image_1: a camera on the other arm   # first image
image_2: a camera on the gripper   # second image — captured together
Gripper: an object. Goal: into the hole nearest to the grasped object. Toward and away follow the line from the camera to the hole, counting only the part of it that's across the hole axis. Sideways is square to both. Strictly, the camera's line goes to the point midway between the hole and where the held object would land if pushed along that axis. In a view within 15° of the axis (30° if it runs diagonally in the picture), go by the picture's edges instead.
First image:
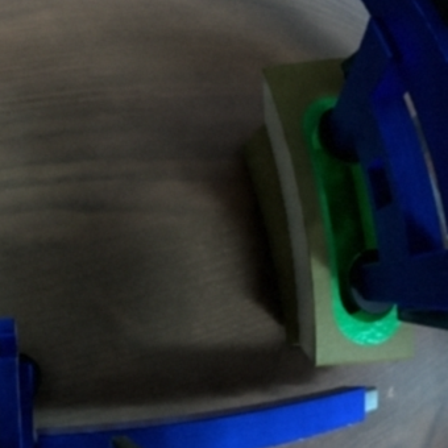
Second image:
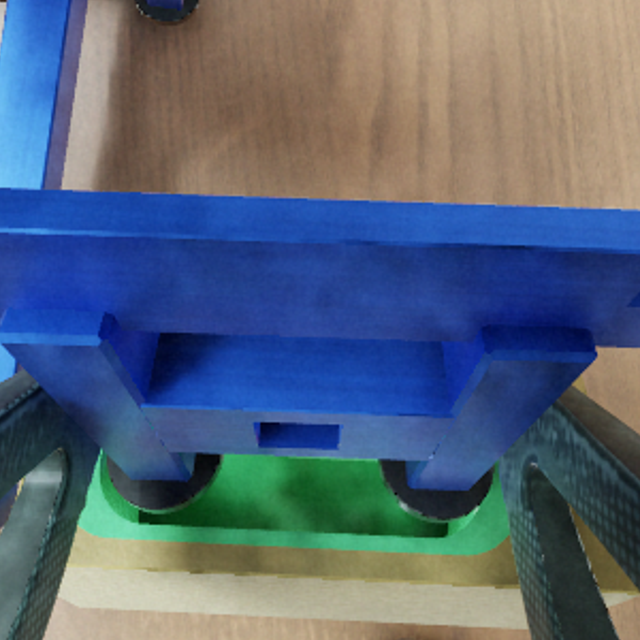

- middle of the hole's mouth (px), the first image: [359, 214]
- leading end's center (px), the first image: [361, 207]
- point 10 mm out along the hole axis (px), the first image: [366, 209]
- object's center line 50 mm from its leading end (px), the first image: [419, 166]
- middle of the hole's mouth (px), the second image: [292, 461]
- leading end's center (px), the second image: [301, 455]
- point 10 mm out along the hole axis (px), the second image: [291, 443]
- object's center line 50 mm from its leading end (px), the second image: [299, 352]
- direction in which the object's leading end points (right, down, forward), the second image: [-0.02, 0.62, 0.78]
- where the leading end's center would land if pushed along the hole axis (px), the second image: [301, 462]
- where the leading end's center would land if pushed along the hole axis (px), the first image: [358, 209]
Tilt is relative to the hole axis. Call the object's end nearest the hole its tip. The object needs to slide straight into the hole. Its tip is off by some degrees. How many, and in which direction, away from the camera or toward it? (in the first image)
3 degrees, toward the camera.
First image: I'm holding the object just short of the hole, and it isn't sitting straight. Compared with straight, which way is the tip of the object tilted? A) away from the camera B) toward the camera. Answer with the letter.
B
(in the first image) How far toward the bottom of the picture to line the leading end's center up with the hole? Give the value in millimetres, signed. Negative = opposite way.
2
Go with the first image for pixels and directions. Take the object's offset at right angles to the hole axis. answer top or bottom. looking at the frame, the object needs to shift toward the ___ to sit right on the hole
bottom
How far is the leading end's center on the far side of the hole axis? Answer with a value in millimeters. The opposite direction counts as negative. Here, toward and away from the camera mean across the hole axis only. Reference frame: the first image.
1
